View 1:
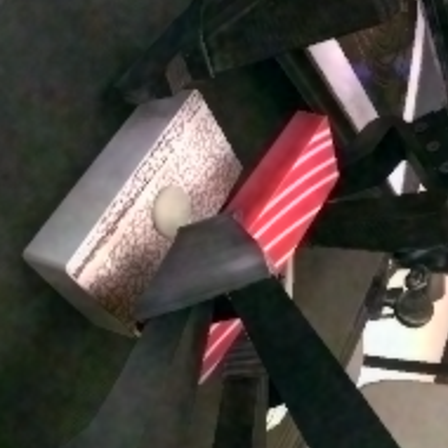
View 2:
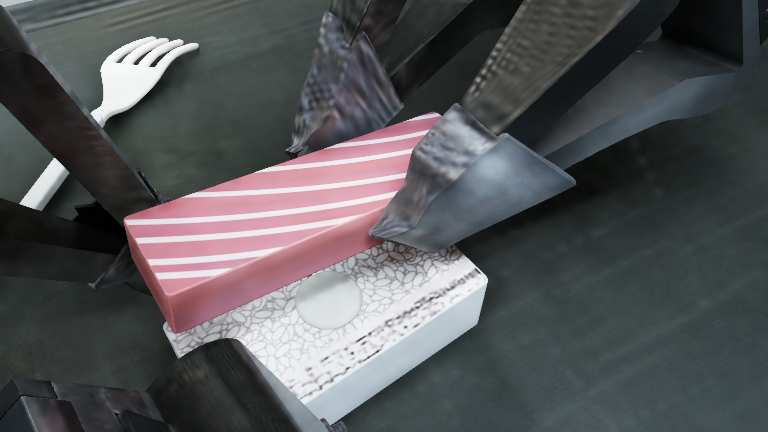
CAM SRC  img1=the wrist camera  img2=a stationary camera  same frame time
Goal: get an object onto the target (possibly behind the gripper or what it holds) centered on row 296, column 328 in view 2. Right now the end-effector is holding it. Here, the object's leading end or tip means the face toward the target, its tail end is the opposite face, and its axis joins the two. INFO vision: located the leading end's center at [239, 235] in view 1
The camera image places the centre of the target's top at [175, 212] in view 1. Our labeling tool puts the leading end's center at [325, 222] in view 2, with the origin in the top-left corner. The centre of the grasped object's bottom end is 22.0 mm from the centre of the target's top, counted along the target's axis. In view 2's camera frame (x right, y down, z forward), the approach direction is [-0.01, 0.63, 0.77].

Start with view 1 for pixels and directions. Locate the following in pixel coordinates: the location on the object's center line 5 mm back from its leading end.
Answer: [255, 240]
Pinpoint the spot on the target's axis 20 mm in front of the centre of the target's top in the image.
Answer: [232, 218]
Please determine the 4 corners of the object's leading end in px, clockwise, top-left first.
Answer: [297, 108], [312, 168], [172, 370], [132, 324]
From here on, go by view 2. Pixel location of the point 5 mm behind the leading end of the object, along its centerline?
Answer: [324, 204]
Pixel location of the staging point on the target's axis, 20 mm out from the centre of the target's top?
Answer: [323, 245]
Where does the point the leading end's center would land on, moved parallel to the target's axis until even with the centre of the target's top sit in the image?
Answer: [330, 280]
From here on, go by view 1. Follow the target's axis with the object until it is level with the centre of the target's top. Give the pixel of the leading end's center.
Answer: [176, 227]
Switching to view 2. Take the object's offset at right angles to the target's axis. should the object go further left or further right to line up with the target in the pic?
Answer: further left
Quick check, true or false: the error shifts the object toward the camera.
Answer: False
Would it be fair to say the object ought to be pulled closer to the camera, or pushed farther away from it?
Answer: pulled
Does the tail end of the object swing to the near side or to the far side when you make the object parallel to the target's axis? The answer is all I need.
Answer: near side
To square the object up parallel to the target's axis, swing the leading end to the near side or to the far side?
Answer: far side
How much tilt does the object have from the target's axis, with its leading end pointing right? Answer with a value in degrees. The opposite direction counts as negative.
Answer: -2.0
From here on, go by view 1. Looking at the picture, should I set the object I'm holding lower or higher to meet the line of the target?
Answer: higher
